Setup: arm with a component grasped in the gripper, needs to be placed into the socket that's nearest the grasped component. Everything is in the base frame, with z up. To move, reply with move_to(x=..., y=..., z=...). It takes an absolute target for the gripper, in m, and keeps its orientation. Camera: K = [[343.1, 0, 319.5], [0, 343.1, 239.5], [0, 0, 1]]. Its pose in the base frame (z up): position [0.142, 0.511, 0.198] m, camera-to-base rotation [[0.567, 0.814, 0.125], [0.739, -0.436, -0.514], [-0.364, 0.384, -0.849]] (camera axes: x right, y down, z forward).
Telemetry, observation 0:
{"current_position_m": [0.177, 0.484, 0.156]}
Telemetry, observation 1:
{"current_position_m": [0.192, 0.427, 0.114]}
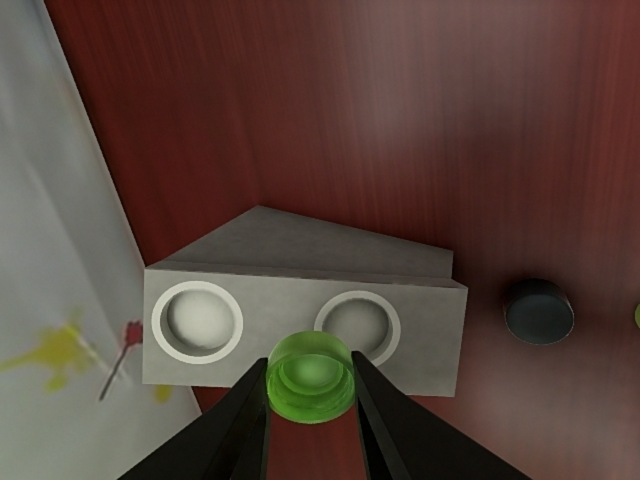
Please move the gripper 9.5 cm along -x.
move_to(x=0.097, y=0.427, z=0.114)
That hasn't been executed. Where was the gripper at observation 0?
[0.177, 0.484, 0.156]
